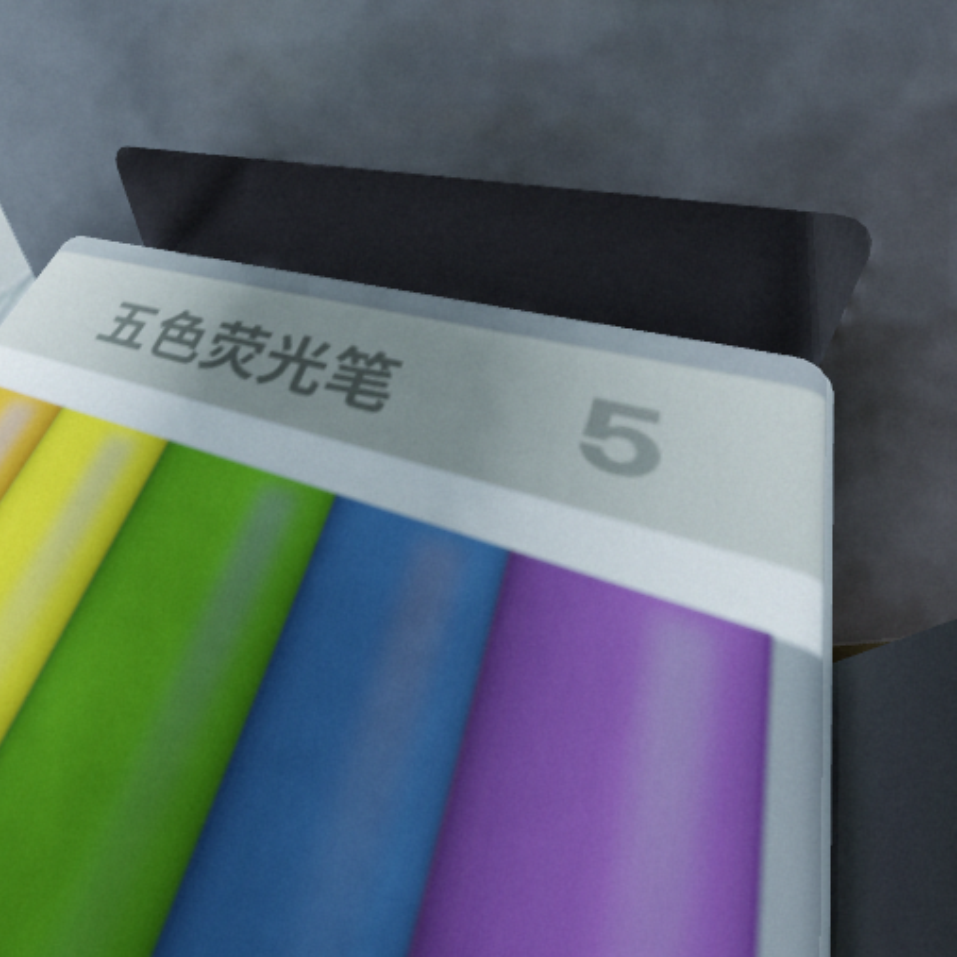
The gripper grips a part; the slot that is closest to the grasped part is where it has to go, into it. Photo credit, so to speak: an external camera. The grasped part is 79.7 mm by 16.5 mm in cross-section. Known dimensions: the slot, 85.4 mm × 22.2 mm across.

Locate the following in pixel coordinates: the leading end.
(368, 320)
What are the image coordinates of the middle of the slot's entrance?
(409, 249)
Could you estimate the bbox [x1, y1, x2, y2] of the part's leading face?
[71, 227, 835, 449]
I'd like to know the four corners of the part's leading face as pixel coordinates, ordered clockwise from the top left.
(71, 227), (835, 351), (783, 449), (117, 303)
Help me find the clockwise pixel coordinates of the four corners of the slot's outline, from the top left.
(109, 144), (885, 218), (809, 388), (150, 265)
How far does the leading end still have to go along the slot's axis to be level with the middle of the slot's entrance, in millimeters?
14 mm
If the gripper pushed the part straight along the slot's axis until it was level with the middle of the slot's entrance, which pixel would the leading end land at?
(407, 244)
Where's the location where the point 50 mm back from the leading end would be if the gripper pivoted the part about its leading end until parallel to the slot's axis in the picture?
(121, 802)
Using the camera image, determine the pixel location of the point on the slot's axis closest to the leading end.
(370, 325)
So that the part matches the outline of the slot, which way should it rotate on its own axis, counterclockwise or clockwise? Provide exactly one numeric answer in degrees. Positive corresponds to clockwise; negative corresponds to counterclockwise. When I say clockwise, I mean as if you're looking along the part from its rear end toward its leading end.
0.8
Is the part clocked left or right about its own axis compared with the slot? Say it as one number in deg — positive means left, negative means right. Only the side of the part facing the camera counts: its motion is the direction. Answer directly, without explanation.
0.8
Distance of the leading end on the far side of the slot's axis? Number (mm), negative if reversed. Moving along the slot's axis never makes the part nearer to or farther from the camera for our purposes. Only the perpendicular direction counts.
-1
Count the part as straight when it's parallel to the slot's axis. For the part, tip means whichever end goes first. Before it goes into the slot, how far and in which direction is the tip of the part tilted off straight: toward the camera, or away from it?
8.0° toward the camera
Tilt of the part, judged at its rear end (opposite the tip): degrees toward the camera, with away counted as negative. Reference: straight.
-8.0°
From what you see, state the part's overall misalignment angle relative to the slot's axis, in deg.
8.5°
